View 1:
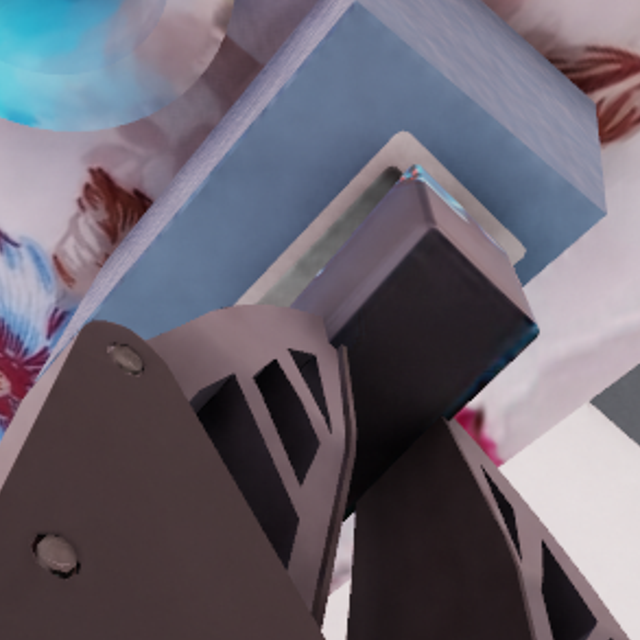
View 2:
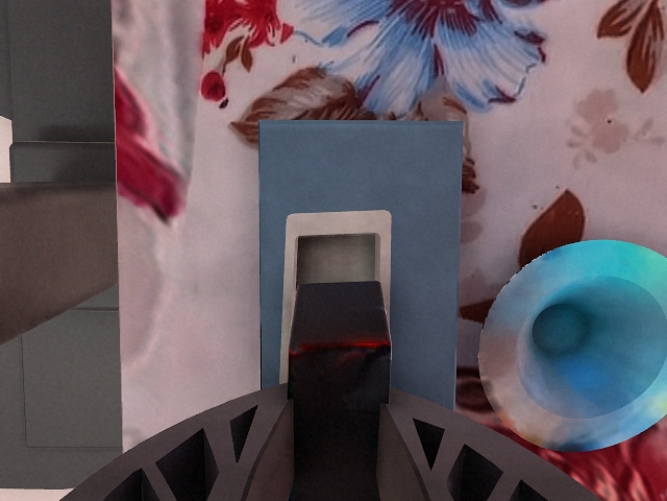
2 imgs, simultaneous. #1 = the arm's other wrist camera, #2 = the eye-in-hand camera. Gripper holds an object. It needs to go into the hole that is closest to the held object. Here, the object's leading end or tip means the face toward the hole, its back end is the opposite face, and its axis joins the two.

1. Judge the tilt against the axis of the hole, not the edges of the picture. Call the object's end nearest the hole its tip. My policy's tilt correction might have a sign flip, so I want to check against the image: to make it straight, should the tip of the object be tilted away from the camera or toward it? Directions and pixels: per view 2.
The tip should be tilted away from the camera.
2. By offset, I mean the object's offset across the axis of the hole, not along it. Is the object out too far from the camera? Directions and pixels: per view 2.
Yes
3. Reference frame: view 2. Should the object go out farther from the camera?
No
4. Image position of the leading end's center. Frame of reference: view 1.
x=362, y=318
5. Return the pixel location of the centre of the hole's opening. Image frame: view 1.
x=345, y=308
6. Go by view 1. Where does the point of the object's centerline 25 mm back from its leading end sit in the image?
x=370, y=404
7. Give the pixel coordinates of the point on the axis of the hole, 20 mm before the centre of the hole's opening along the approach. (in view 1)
x=325, y=392
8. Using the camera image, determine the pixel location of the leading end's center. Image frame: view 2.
x=334, y=373
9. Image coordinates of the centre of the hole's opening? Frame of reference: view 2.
x=333, y=334
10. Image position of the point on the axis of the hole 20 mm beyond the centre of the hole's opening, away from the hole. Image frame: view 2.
x=333, y=359
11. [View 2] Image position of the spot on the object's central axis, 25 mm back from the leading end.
x=334, y=450
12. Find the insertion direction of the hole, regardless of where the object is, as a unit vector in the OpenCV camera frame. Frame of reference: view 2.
[-0.01, -0.12, 0.99]
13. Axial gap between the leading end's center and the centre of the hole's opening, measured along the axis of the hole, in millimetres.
9.3 mm
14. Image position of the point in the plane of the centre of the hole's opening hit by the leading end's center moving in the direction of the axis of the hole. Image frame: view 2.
x=333, y=360
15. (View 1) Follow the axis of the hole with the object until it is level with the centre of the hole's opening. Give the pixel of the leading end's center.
x=370, y=282
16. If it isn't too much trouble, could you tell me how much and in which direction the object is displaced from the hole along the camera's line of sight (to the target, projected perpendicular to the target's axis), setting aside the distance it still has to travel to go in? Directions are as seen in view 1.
5.5 mm toward the camera
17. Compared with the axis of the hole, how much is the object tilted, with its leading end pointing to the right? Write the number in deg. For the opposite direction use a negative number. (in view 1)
-7.0
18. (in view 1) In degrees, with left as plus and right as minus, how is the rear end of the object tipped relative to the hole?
-7.0°
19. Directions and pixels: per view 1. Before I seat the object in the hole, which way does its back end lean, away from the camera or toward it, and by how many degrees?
Toward the camera, by 12.2 degrees.
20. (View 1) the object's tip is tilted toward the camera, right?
no
